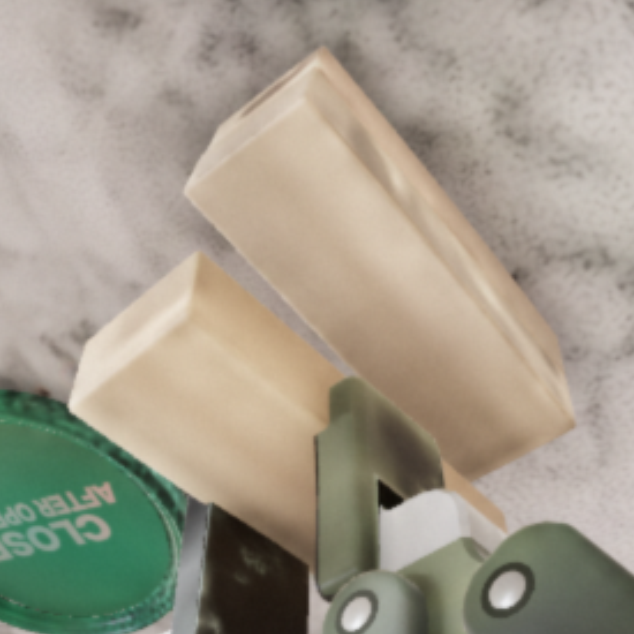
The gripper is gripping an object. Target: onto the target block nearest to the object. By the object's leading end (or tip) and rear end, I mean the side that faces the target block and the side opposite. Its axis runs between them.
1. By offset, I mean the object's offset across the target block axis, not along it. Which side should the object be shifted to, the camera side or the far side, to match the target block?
The camera side, 16 mm.

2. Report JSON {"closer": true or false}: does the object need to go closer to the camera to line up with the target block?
{"closer": true}

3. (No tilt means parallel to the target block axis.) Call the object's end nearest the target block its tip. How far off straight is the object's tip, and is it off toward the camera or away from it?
4.0°, toward the camera

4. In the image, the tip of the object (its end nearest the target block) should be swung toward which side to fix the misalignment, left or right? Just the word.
right

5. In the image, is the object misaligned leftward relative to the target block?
Yes
